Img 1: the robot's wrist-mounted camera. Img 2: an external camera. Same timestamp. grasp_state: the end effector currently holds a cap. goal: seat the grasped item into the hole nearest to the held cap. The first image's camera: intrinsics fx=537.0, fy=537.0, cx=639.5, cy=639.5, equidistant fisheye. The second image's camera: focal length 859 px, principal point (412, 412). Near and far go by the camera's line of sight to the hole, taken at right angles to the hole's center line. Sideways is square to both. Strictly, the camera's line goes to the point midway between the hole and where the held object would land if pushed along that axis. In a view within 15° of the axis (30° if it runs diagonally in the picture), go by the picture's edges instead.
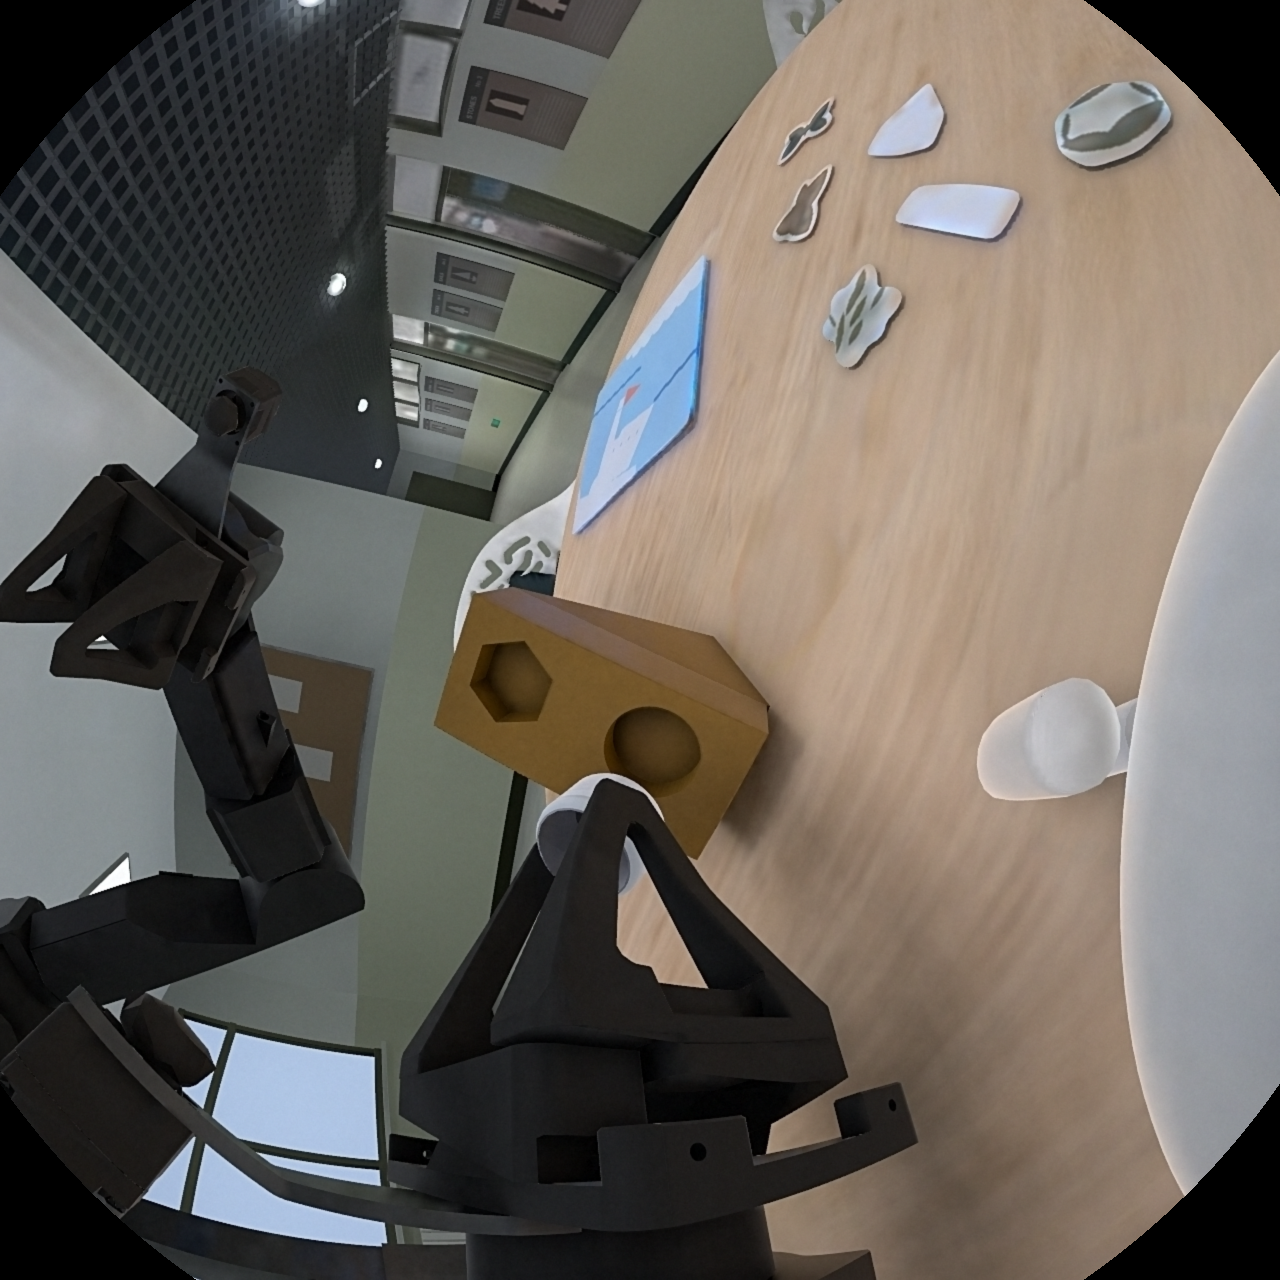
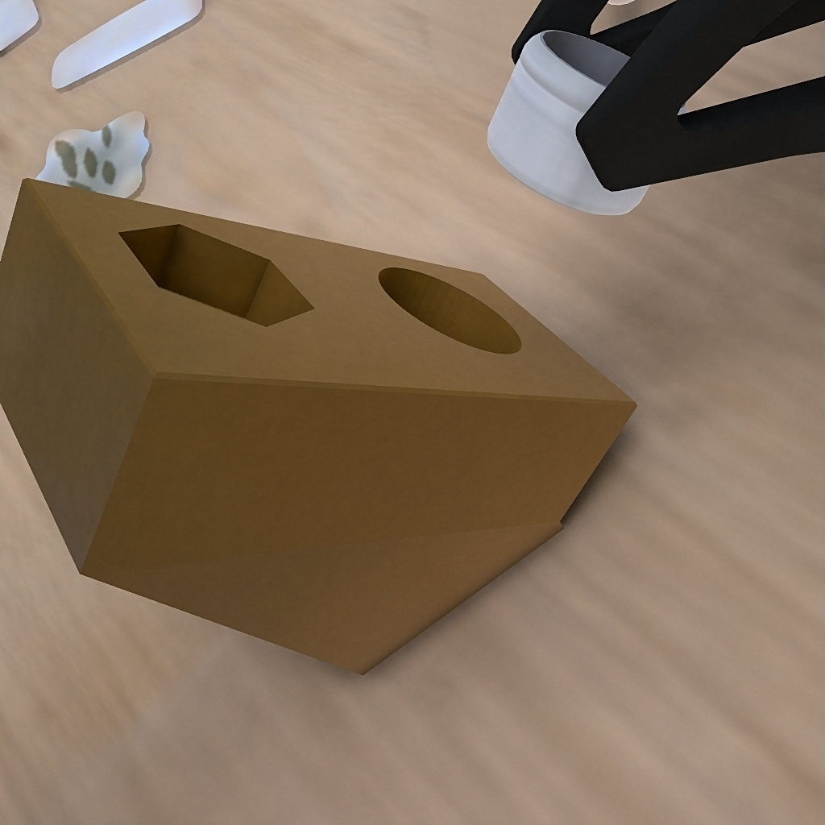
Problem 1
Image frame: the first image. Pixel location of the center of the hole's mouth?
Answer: (651, 753)

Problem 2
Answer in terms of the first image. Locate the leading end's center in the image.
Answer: (618, 819)

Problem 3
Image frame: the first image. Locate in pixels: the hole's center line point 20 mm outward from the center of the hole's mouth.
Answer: (639, 776)

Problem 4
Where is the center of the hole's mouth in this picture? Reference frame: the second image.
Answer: (451, 309)

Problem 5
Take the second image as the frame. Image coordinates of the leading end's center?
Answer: (558, 174)

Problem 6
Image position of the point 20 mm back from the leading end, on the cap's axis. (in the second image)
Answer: (608, 76)

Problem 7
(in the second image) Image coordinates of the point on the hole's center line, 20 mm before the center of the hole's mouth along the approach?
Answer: (494, 227)

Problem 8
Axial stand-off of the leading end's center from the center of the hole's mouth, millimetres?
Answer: 36 mm

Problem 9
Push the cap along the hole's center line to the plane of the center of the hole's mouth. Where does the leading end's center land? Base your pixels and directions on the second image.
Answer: (473, 329)

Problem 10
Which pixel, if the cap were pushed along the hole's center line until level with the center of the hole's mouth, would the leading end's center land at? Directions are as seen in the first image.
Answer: (642, 772)

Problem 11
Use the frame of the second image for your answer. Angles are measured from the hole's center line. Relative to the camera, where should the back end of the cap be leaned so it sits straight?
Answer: Away from the camera

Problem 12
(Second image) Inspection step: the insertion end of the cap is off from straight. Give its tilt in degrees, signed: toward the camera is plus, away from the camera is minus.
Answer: -13°

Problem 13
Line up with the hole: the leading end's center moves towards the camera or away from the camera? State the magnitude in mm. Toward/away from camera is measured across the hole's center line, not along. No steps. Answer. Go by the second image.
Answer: away, 5 mm

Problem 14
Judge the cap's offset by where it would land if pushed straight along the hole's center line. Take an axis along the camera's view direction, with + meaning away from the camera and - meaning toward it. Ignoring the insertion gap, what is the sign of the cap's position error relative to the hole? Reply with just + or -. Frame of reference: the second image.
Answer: -

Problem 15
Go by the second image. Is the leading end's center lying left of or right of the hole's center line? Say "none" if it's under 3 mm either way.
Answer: right

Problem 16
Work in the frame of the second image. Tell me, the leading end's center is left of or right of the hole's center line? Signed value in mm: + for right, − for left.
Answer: 6

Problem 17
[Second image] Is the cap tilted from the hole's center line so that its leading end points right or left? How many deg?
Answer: right, 2°

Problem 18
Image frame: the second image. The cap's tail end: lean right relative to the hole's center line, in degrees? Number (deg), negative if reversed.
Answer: -2
